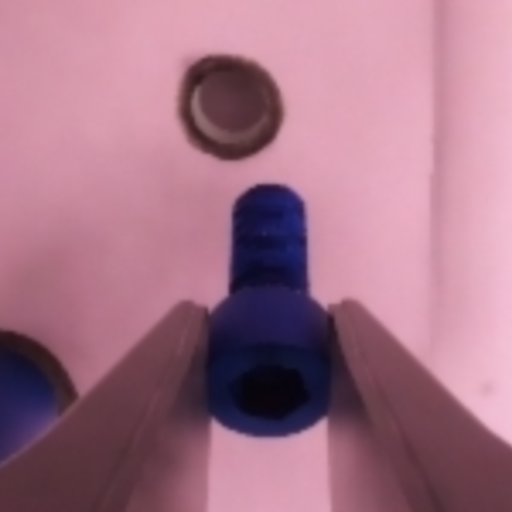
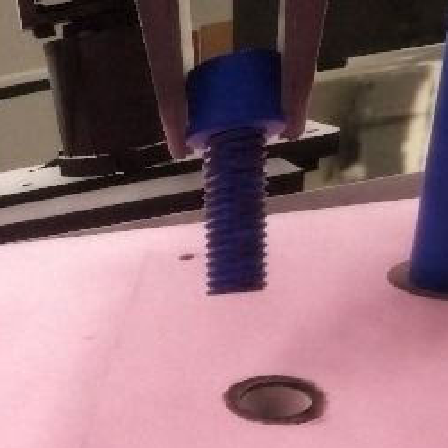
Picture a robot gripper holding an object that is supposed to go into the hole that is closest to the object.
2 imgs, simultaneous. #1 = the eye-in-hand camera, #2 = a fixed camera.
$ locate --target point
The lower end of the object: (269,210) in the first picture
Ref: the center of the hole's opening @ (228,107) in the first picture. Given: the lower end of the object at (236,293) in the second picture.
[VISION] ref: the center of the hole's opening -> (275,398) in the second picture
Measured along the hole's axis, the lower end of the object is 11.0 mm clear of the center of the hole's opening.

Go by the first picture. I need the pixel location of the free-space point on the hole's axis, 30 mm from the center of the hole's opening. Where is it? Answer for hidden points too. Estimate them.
(209,152)

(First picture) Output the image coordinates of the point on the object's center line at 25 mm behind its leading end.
(269,369)

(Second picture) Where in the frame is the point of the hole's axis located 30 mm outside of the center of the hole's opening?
(286,151)

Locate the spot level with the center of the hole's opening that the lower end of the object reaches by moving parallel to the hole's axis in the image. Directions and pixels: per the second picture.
(236,363)

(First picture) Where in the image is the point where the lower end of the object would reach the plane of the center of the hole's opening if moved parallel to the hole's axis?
(271,189)

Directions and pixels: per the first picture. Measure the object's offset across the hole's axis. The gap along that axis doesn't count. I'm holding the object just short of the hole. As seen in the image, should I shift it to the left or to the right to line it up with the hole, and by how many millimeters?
To the left, 4.8 mm

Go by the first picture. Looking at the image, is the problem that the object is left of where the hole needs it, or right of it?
It's right of it.

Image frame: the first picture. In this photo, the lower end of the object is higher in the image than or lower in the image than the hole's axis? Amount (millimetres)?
Lower, 10.0 mm

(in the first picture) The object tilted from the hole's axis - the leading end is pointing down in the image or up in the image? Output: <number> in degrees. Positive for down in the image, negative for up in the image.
-23

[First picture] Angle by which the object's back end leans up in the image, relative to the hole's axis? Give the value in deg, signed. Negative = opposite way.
-23

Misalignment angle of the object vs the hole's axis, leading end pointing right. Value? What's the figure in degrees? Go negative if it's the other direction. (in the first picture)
-1
